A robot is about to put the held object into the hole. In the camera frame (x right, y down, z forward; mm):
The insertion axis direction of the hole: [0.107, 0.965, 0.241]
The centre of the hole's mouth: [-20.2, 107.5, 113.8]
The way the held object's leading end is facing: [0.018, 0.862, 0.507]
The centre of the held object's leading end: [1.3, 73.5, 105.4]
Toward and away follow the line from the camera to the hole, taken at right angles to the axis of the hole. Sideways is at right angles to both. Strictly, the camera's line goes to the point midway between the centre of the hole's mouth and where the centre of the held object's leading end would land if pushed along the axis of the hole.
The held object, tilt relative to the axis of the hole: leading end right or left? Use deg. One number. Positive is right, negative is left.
-1
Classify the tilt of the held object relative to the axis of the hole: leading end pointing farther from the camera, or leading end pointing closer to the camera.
farther
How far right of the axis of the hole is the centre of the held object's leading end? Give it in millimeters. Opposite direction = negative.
24
